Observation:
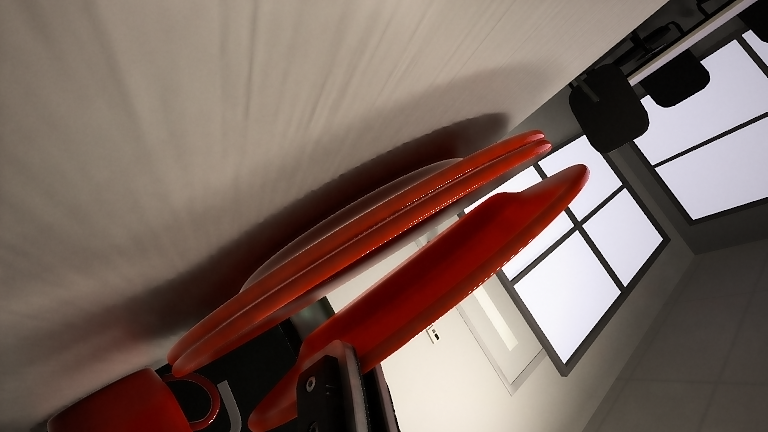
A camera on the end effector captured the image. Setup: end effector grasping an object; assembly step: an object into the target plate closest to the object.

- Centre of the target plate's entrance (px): (376, 260)
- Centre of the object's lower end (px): (400, 264)
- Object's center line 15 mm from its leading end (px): (413, 281)
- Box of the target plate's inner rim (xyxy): [188, 154, 542, 371]
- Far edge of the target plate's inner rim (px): (381, 261)
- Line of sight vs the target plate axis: 88.3°
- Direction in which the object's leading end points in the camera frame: [-0.60, -0.79, 0.13]
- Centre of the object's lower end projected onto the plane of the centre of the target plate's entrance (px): (392, 250)
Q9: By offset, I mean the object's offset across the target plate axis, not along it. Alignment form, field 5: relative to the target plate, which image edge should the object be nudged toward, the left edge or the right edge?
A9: Left edge
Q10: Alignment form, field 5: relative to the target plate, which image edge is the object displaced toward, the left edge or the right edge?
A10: Right edge
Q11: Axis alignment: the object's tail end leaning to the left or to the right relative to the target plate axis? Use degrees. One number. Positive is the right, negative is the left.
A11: +5.6
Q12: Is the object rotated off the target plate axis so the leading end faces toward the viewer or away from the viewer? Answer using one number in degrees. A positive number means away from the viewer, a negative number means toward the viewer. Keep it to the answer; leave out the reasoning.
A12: +0.5
